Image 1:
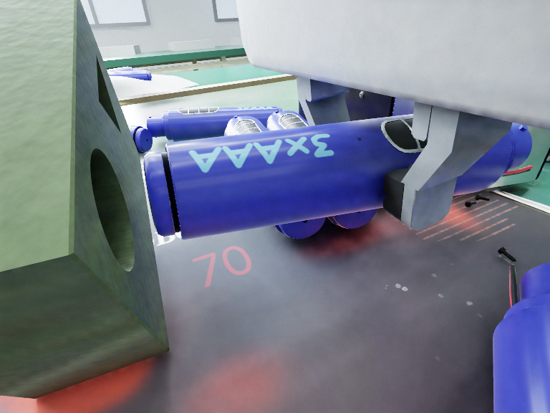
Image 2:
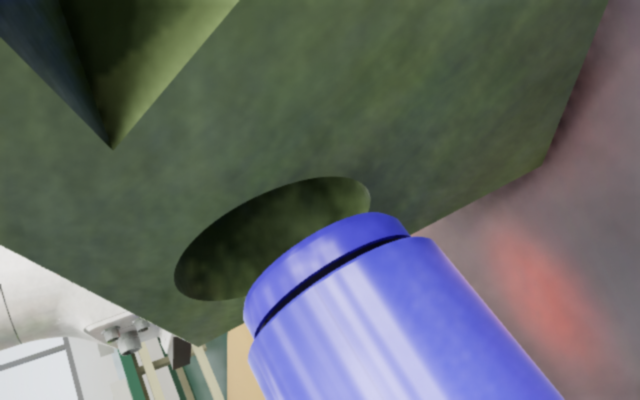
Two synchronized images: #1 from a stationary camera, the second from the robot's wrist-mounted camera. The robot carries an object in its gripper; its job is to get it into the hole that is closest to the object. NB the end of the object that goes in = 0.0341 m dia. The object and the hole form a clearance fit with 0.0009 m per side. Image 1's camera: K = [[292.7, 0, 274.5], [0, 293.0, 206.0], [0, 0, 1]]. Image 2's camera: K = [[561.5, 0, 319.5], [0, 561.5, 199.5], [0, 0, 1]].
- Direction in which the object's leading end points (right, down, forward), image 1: [-0.93, 0.16, -0.34]
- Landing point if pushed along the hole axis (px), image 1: x=119, y=202
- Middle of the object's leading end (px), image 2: x=316, y=261
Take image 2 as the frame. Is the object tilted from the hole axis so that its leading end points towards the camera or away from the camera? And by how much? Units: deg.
Towards, 1 degree
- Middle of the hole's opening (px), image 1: x=115, y=210
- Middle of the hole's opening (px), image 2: x=277, y=244
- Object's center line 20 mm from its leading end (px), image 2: x=390, y=376
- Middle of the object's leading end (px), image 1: x=148, y=196
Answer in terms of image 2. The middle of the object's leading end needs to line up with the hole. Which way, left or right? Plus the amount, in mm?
Left, 4.4 mm
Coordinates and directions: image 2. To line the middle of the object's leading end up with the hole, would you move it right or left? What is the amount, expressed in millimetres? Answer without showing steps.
Left, 4.4 mm
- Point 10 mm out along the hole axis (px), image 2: x=302, y=294
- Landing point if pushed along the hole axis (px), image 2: x=293, y=216
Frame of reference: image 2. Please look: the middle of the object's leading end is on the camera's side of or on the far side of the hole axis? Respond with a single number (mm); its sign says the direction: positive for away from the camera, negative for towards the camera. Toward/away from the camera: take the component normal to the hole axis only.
-6.8
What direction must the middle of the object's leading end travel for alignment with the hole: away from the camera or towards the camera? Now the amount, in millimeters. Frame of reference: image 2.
Away, 6.8 mm
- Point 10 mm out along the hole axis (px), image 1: x=151, y=202
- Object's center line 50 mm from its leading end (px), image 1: x=289, y=176
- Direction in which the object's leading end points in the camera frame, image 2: [-0.51, -0.75, 0.42]
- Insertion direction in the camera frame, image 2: [-0.43, -0.78, 0.44]
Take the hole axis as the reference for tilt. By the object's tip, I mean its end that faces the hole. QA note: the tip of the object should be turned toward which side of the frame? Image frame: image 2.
Right
